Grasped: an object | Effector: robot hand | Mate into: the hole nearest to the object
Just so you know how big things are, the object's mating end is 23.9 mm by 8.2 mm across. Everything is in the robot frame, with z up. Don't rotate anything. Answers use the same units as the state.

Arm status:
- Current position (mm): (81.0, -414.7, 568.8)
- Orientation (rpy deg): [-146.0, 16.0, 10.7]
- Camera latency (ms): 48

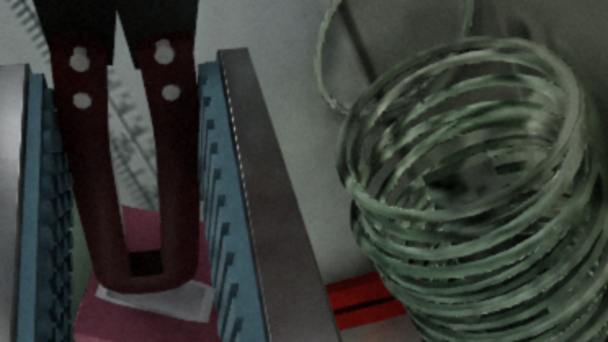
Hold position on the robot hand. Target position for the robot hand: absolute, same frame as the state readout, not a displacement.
(81.0, -414.7, 568.8)
